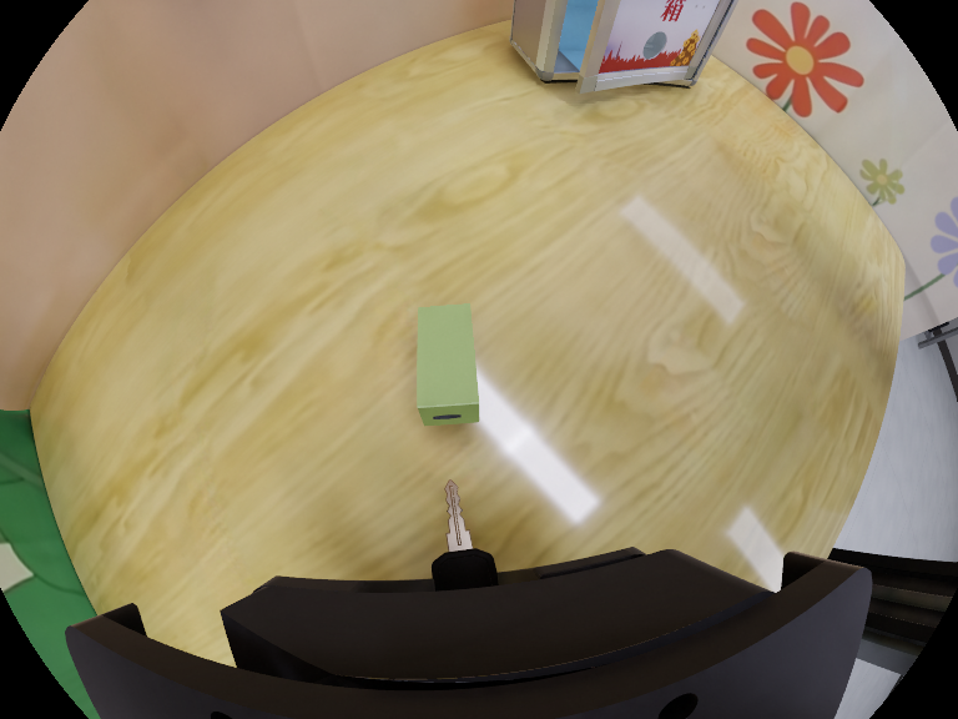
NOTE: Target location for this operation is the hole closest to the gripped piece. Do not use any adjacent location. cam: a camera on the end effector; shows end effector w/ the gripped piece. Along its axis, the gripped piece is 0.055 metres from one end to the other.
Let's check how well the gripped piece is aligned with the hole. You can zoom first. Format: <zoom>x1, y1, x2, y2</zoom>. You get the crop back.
<zoom>320, 370, 540, 590</zoom>
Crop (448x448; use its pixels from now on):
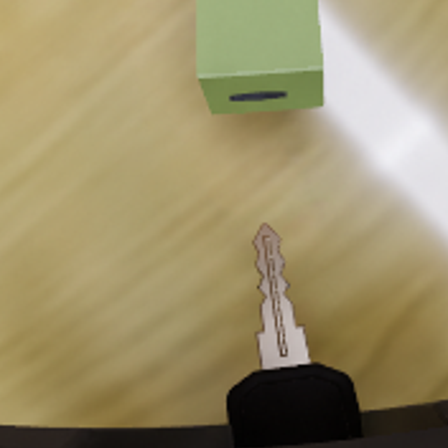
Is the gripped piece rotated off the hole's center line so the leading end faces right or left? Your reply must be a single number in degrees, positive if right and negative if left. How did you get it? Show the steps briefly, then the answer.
Leading end at (264, 223)
30 mm back along its center line: (291, 399)
If it were straight, that would be at (276, 400)
The difference has a component of 15.1 px right
At about 6.37 px/mm, that's 15.1 / 6.37 = 2.4 mm
Its tail end leans asin(2.4 / 30) = 5° that way, so its leading end points left
Final answer: -5
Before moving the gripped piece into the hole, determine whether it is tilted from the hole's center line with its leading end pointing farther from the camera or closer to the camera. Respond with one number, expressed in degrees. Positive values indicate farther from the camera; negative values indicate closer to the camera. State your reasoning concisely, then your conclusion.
If it were straight, the gripped piece would be seen about 76° from end-on
It's seen about 78° from end-on
Its tail end leans 78 - 76 = 2° farther from the camera, so its leading end points closer to the camera
Final answer: -2
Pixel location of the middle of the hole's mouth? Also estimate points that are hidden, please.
(257, 96)
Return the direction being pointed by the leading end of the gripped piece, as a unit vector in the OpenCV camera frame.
[-0.16, -0.85, 0.50]
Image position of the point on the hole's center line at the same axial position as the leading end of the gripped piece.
(264, 220)
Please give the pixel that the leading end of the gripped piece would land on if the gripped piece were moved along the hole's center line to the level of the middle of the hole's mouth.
(257, 101)
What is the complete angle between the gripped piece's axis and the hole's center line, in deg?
5
